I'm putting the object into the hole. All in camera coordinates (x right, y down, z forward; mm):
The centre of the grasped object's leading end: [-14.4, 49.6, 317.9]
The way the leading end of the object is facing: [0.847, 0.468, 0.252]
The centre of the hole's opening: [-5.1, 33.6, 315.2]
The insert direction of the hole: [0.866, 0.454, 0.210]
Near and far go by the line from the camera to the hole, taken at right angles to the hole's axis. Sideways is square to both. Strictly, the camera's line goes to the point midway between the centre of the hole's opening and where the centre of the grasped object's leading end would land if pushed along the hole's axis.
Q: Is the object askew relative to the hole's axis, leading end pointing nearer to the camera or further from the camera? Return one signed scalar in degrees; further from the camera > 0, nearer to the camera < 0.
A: 3

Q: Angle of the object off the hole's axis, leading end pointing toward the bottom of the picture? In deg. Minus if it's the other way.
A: 1

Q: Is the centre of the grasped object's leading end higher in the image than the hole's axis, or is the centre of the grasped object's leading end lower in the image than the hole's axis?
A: lower

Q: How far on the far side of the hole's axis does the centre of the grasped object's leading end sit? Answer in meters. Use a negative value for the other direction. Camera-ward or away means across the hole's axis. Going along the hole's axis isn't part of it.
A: 0.005
